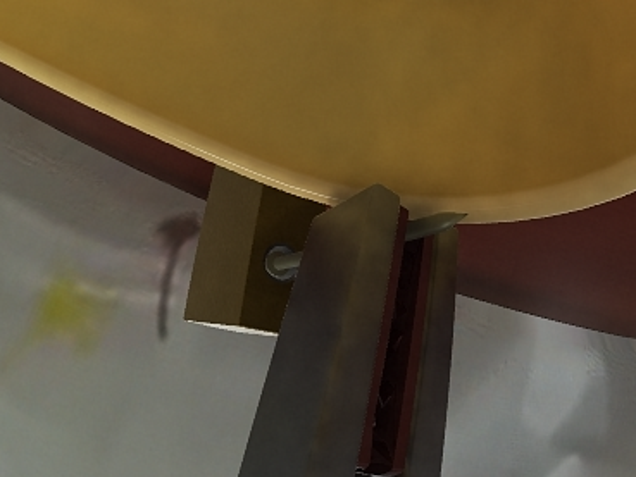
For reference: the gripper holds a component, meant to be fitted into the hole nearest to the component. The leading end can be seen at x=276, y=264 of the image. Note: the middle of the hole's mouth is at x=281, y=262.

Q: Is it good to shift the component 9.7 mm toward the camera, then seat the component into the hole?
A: Not yet. That move goes the wrong way. Shift the component 9.7 mm away from the camera. Then slide it straight in.

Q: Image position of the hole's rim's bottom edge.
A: x=285, y=279

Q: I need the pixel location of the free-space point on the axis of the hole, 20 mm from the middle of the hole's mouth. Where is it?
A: x=319, y=255

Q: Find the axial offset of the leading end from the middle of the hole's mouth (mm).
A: 16.2

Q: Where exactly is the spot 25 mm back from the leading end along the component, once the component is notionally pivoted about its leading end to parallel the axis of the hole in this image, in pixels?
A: x=334, y=252

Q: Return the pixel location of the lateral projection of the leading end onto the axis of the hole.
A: x=311, y=257
